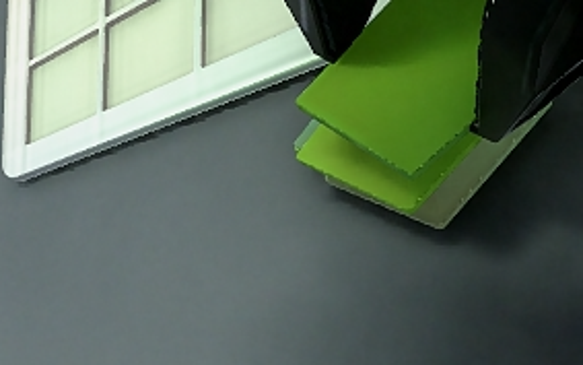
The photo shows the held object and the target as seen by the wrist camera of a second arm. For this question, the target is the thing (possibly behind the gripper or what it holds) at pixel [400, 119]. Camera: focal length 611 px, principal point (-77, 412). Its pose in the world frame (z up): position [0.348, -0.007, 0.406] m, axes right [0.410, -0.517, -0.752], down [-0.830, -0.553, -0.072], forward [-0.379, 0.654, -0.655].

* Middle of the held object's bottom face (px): (419, 77)
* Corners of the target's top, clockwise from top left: (392, 30), (536, 71), (408, 212), (292, 158)
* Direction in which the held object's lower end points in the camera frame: [0.68, 0.09, 0.73]
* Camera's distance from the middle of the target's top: 16.3 cm
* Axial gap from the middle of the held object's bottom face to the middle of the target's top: 13.1 mm
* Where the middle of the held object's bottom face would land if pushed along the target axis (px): (435, 107)

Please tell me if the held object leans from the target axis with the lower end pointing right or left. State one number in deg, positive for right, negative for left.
-6

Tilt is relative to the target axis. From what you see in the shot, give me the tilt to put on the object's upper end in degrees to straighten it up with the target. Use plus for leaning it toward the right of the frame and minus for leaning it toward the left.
-6°

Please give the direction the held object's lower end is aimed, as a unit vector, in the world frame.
[-0.07, 0.08, -0.99]

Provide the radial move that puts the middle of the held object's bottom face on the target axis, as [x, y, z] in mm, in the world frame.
[-3.3, 4.2, 0.0]

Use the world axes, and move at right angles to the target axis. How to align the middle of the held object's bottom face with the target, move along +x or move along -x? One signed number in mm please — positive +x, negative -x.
-3.3

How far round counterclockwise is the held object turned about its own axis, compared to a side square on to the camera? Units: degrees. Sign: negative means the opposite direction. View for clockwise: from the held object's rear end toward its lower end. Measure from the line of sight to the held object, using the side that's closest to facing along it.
35

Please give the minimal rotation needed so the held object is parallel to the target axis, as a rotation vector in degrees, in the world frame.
[-5, -4, 0]

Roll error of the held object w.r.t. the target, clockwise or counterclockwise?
Clockwise

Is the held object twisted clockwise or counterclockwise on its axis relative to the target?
Clockwise

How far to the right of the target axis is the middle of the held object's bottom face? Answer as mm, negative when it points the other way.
5.1

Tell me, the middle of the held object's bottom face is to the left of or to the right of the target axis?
Right
